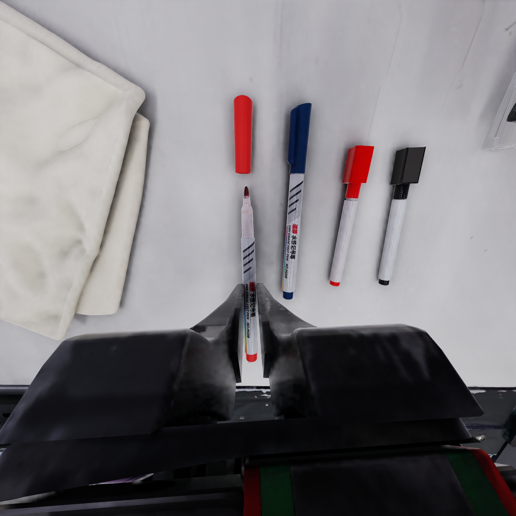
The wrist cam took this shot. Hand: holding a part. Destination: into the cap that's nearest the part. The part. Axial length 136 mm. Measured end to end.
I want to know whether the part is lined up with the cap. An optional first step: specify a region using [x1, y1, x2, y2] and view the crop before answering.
[210, 150, 310, 250]
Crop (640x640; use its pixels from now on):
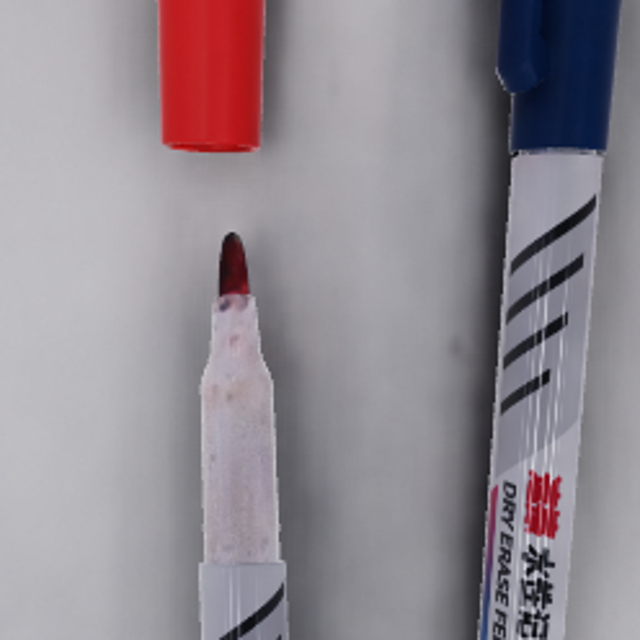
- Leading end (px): (232, 232)
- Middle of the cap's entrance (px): (211, 148)
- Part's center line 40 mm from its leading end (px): (243, 594)
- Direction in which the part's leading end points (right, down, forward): [-0.02, -0.99, -0.17]
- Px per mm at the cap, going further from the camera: 0.9
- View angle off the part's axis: 78 degrees
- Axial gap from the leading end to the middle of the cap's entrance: 8.7 mm
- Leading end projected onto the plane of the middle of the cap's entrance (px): (232, 147)

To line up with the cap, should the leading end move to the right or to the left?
Left

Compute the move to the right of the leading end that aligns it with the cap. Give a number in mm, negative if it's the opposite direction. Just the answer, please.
-2.3

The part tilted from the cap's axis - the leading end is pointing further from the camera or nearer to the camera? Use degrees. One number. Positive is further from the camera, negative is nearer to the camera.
10

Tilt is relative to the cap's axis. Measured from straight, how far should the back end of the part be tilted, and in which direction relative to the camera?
10°, away from the camera

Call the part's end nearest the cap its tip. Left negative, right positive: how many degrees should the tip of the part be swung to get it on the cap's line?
2°

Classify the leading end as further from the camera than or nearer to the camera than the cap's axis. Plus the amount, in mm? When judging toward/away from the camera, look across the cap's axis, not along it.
Can't tell exactly from this view: somewhere between 9.0 mm nearer and 3.0 mm further. A closer look or another angle would help.
